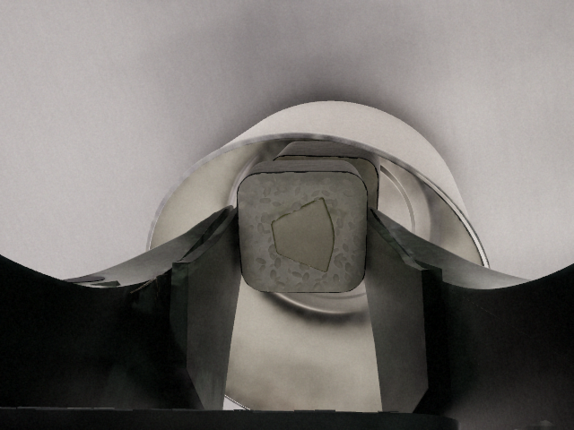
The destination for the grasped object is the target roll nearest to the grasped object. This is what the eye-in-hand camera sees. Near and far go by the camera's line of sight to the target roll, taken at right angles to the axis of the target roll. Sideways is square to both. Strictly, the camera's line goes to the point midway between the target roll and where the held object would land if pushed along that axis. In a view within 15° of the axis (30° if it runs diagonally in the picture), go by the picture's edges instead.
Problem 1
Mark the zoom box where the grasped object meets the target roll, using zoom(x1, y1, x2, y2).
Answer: zoom(220, 70, 460, 310)
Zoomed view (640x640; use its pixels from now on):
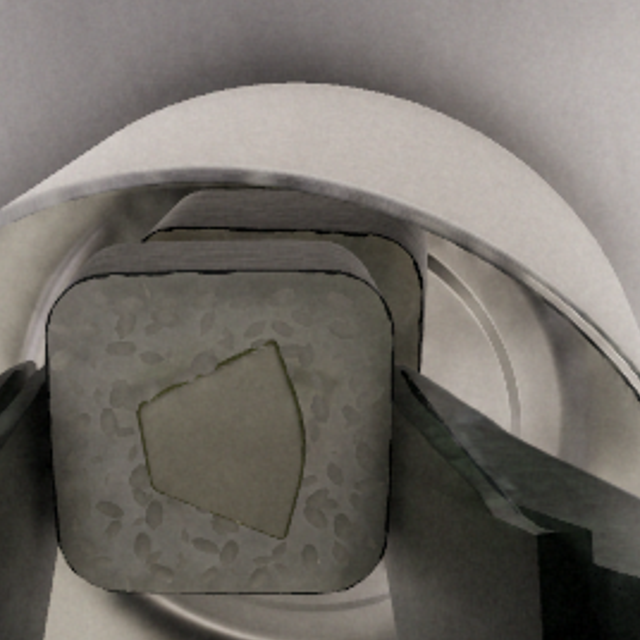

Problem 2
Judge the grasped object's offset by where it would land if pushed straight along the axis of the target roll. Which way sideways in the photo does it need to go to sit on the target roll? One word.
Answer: right

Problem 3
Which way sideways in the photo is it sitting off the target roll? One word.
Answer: left

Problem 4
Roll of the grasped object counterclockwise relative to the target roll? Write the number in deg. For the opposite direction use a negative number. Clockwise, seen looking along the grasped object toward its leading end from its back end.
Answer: 0.5

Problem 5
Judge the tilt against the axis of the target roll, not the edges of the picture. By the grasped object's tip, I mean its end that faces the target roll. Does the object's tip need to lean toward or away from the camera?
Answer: It needs to lean toward the camera.
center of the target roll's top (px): x=268, y=373
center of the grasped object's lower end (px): x=222, y=385
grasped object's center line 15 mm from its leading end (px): x=220, y=419
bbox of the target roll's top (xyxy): [119, 225, 427, 515]
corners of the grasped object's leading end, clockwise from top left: x=69, y=241, x=375, y=236, x=367, y=521, x=84, y=521
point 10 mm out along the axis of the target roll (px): x=256, y=401
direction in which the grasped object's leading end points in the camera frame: [0.06, -0.29, 0.96]
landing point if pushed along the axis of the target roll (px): x=231, y=368
